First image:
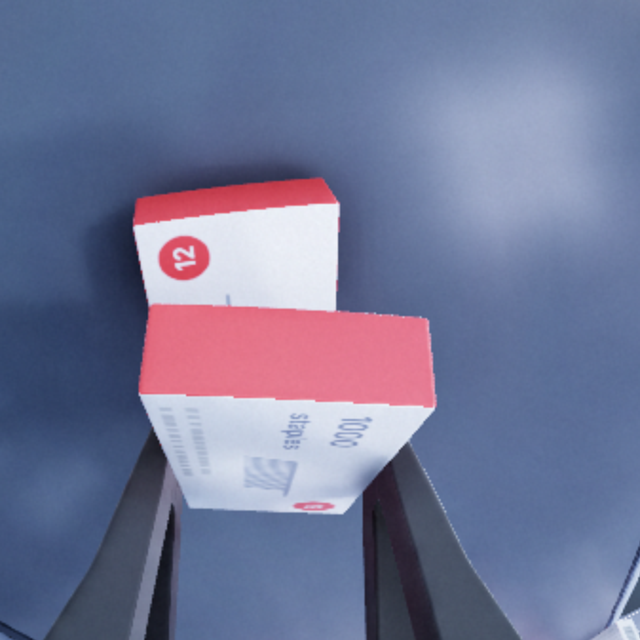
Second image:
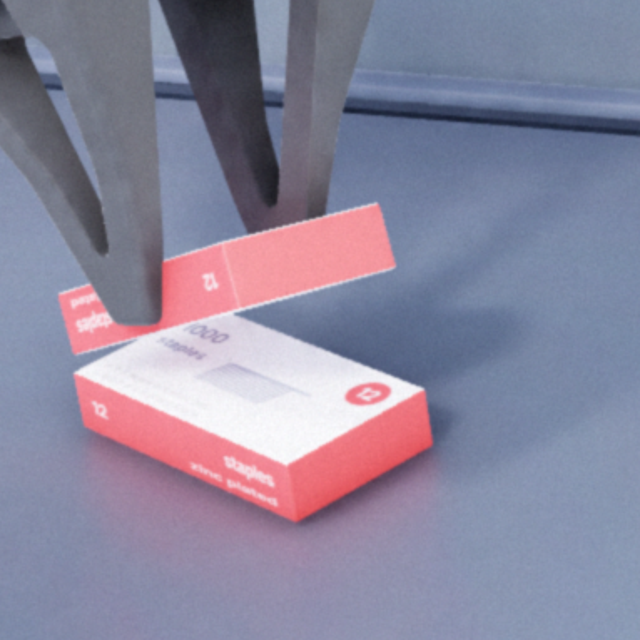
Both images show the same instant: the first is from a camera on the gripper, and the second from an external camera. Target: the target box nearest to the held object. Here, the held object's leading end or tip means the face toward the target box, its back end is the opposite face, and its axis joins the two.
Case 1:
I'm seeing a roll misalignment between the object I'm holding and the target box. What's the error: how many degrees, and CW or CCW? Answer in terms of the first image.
4° CW
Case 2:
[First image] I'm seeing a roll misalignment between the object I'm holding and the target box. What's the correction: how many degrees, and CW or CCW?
4° CCW
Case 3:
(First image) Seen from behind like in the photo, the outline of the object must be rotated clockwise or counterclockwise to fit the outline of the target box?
counterclockwise
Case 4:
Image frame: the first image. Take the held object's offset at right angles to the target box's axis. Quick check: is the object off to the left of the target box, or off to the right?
It's off to the right.
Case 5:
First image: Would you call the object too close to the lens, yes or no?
Yes
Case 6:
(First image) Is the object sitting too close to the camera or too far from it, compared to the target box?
Too close
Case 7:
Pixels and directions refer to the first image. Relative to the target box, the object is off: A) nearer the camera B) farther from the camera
A
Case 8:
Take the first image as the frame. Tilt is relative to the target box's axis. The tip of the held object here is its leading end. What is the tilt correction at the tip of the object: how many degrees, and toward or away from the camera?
24° away from the camera
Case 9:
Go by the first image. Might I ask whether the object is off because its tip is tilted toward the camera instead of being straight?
Yes
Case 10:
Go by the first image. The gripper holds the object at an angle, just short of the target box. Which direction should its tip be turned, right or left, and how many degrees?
Left, 13 degrees
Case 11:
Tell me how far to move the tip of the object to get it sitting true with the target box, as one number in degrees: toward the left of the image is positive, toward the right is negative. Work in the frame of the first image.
13°
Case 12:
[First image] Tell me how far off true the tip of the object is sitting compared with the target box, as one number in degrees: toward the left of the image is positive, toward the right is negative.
-13°
